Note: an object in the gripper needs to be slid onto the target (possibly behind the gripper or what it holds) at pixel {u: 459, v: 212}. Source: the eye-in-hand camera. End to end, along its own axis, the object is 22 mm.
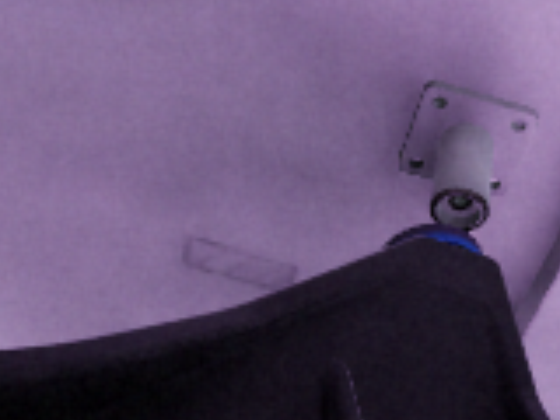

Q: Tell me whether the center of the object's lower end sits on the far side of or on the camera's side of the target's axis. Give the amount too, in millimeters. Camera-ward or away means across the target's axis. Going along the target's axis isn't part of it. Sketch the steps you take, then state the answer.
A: Leading end at [430, 259], target at [459, 212]
Gap along the axis ≈ 6.7 mm
Pushed straight on, it lands at [434, 225]
Its miss has a component of 15.9 px away from the camera
Scale that way ≈ 5.11 px/mm
Offset = 15.9 / 5.11 = 3.1 mm
=> Far side, 3.1 mm

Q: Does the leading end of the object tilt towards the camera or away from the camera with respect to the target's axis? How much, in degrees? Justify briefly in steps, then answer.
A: Leading end at [430, 259]
10 mm back along its center line: [436, 312]
If it were straight, that would be at [422, 312]
The difference has a component of 0.6 px towards the camera
At about 5.01 px/mm, that's 0.6 / 5.01 = 0.1 mm
Its back end leans asin(0.1 / 10) = 1° that way, so its leading end points away from the camera
=> Away, 1 degree

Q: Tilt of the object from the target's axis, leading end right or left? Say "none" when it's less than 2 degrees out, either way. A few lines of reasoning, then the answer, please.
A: Leading end at [430, 259]
10 mm back along its center line: [436, 312]
If it were straight, that would be at [422, 312]
The difference has a component of 13.5 px right
At about 7.66 px/mm, that's 13.5 / 7.66 = 1.8 mm
Its back end leans asin(1.8 / 10) = 10° that way, so its leading end points left
=> Left
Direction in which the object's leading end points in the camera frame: [-0.08, -0.52, 0.85]
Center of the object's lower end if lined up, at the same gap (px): [455, 246]
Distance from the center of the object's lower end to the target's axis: 4.5 mm
